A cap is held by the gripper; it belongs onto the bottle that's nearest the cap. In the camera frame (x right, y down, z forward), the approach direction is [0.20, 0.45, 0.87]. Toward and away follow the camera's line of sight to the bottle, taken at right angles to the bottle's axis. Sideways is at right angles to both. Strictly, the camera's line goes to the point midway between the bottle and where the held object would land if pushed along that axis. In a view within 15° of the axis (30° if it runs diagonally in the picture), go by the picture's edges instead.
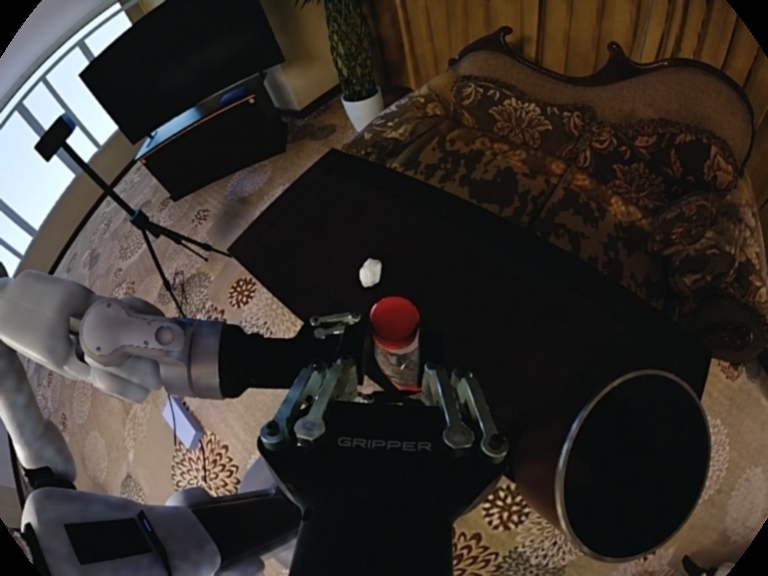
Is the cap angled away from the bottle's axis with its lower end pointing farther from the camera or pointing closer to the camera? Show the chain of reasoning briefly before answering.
Lower end at [394, 327]
10 mm back along its center line: [394, 322]
If it were straight, that would be at [391, 322]
The difference has a component of 1.2 px closer to the camera
At about 1.49 px/mm, that's 1.2 / 1.49 = 0.8 mm
Its back end leans asin(0.8 / 10) = 5° that way, so its lower end points farther from the camera
Final answer: farther
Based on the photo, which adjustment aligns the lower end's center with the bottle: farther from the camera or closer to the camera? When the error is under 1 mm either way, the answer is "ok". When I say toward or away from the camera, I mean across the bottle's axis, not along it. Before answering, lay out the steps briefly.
Lower end at [394, 327], bottle at [400, 332]
Gap along the axis ≈ 31.0 mm
Pushed straight on, it lands at [401, 341]
Its miss has a component of 8.6 px closer to the camera
Scale that way ≈ 1.26 px/mm
Offset = 8.6 / 1.26 = 6.8 mm
Final answer: farther
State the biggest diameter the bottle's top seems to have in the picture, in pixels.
43
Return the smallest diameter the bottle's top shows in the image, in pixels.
40
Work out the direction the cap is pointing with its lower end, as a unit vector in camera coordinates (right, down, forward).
[0.02, 0.45, 0.89]
